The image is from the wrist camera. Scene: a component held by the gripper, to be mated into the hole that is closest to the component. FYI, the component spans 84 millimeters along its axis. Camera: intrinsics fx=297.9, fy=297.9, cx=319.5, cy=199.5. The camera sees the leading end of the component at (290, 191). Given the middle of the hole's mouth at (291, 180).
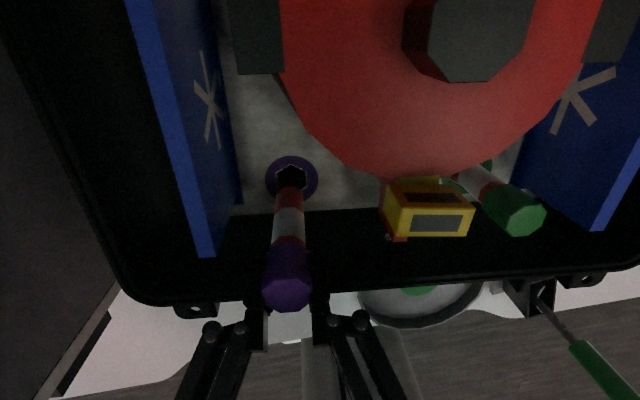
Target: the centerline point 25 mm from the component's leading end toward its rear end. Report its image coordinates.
(289, 212)
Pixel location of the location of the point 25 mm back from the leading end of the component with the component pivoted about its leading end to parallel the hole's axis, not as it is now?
(290, 212)
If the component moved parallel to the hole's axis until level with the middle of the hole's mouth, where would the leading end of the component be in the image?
(290, 189)
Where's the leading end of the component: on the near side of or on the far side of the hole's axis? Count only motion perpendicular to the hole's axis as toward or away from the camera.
Far side
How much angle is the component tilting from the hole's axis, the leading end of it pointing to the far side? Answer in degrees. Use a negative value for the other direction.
-0.2
